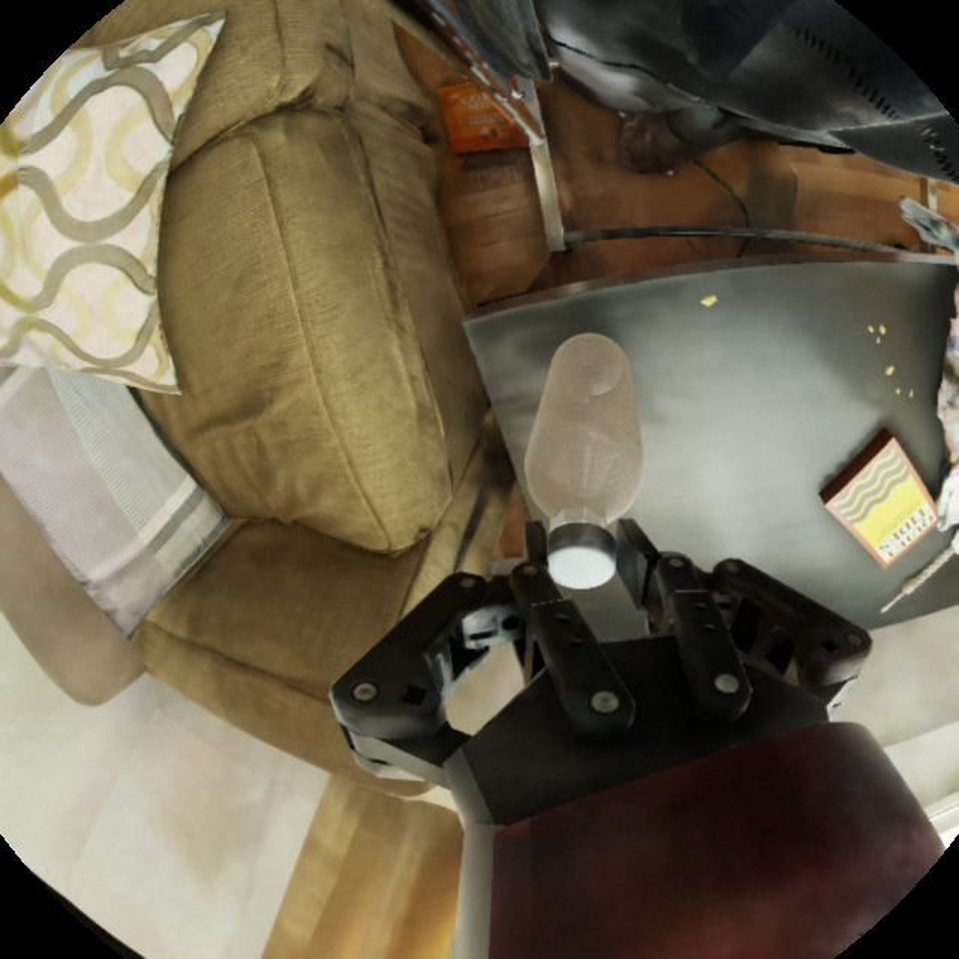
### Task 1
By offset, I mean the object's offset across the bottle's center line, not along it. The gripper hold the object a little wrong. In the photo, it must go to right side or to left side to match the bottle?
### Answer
Left side
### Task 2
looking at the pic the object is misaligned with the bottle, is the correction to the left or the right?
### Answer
to the left
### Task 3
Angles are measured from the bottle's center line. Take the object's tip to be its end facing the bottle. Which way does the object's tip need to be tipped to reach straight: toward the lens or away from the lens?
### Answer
Away from the lens, by 4.9°.
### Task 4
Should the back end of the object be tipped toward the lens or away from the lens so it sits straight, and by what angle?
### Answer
Toward the lens, 4.9°
